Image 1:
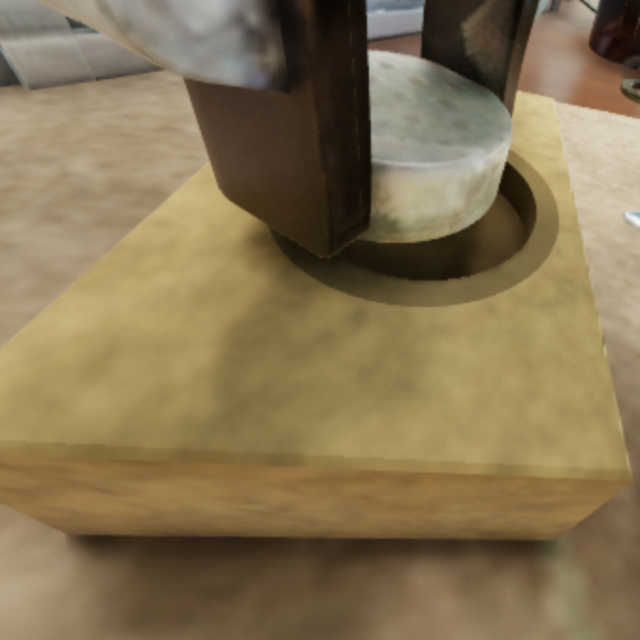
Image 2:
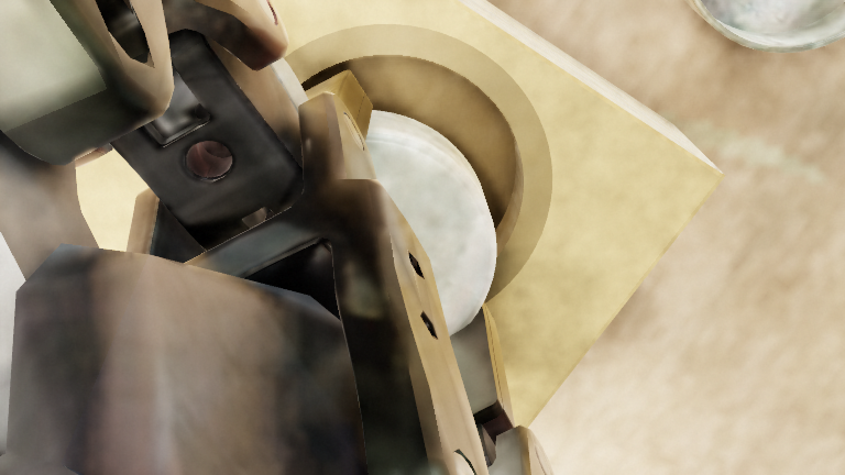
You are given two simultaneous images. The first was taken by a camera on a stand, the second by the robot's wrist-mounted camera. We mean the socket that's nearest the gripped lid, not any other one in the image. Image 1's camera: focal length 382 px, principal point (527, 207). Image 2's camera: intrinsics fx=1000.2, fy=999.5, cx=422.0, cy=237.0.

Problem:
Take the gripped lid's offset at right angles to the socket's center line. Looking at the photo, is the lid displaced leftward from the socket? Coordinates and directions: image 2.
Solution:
Yes
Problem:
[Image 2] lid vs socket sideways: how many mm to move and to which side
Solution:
4 mm, right
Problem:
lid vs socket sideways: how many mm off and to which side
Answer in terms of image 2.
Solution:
4 mm, left
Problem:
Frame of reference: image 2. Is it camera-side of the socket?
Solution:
No.
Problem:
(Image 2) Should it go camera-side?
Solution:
Yes.
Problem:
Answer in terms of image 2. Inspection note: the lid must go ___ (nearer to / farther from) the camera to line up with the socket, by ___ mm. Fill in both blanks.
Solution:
Nearer to, 5 mm
